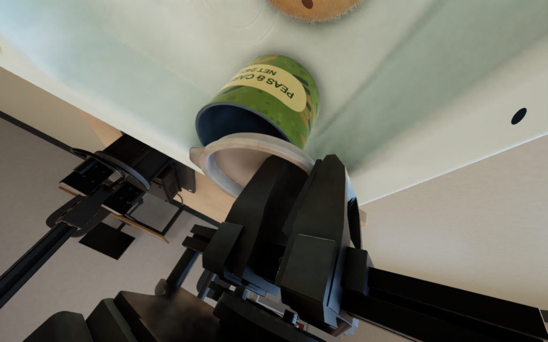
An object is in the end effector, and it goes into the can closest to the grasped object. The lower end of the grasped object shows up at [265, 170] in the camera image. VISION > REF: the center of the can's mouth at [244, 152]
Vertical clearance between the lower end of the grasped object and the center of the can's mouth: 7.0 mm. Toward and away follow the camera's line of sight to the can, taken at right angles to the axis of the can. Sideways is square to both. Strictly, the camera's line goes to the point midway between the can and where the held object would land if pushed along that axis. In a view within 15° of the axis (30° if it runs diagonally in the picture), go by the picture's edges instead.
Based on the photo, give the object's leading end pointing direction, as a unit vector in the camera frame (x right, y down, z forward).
[0.23, -0.82, 0.53]
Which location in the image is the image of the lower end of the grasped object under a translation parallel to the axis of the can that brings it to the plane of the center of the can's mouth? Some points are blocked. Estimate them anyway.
[270, 161]
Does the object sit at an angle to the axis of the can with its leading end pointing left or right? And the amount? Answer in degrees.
left, 8.1°
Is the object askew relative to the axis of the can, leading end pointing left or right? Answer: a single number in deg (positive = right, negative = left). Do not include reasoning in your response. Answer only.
-8.1
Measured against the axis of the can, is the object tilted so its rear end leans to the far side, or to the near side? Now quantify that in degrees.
far side, 0.7°
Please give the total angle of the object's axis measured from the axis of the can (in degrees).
8.1°
